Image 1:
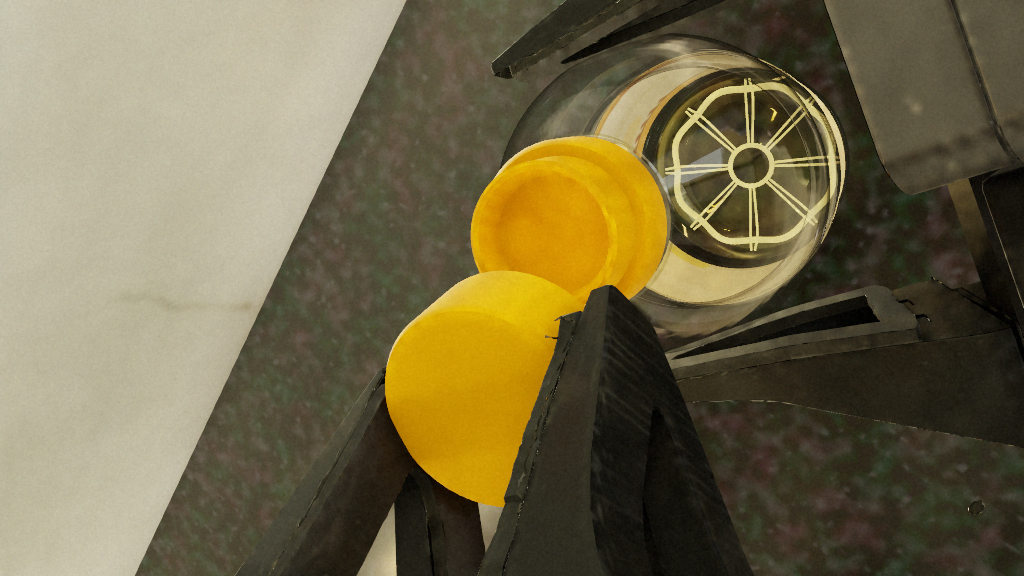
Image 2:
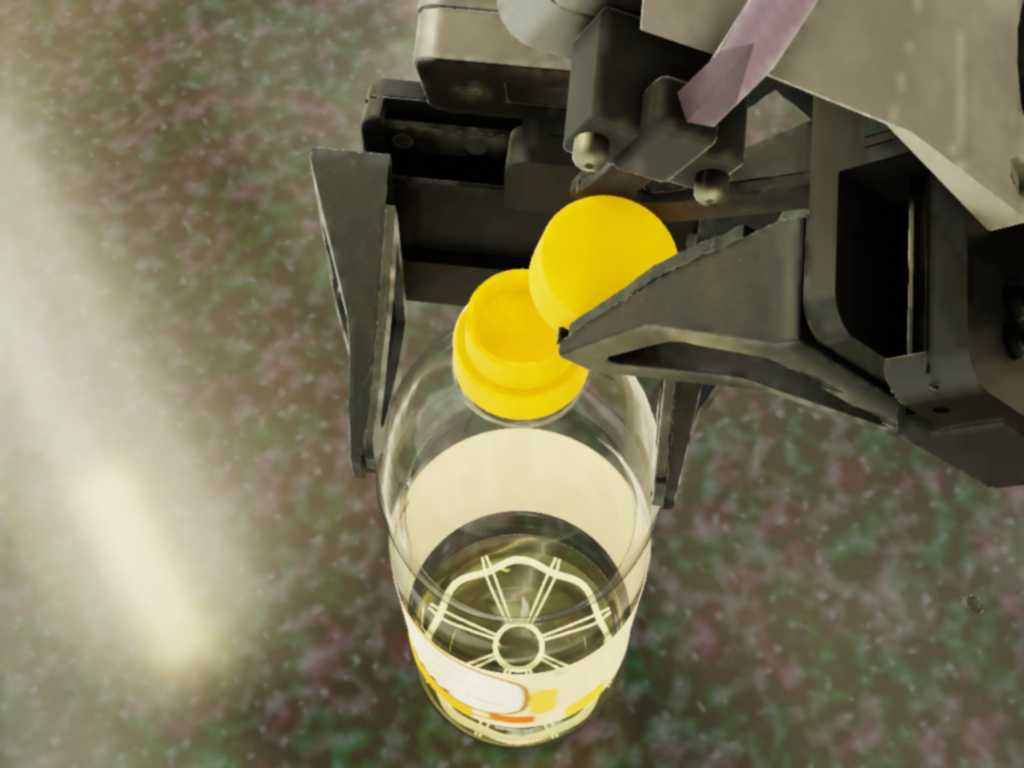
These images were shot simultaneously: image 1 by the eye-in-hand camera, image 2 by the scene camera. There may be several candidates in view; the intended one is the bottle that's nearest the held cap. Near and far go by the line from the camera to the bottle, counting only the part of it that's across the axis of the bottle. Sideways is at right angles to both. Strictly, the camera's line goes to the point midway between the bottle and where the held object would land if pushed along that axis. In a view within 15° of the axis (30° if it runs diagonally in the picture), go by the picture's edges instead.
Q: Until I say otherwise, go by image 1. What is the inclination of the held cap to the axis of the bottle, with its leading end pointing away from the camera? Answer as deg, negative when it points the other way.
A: -7
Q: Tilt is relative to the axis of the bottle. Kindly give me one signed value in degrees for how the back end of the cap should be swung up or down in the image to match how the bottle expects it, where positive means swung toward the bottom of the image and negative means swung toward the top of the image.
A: -10°
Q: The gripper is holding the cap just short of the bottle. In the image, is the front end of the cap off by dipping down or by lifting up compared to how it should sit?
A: up
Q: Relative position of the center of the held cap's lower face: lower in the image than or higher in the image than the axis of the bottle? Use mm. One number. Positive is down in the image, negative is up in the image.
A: 15.6
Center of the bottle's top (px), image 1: (540, 239)
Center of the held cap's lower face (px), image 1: (519, 369)
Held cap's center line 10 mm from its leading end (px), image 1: (489, 403)
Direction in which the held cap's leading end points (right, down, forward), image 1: [0.39, -0.36, 0.85]
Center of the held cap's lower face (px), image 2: (597, 282)
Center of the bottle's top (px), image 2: (521, 316)
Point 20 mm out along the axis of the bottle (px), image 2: (521, 271)
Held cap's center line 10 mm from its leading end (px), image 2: (608, 263)
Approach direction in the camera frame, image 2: [0.01, 0.43, 0.90]
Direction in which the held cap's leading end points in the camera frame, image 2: [-0.16, 0.31, 0.94]
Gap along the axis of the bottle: 21.1 mm
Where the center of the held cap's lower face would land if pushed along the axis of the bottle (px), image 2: (593, 329)
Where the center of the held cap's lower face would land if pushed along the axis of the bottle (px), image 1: (567, 336)
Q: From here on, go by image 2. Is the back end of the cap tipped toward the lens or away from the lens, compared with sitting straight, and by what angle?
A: Toward the lens, 6°
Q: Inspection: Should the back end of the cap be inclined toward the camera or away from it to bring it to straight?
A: The back end should be inclined 6° away from the camera.
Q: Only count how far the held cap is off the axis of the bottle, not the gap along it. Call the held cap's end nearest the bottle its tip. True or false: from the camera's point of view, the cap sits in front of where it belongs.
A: True
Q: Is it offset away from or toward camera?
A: Toward
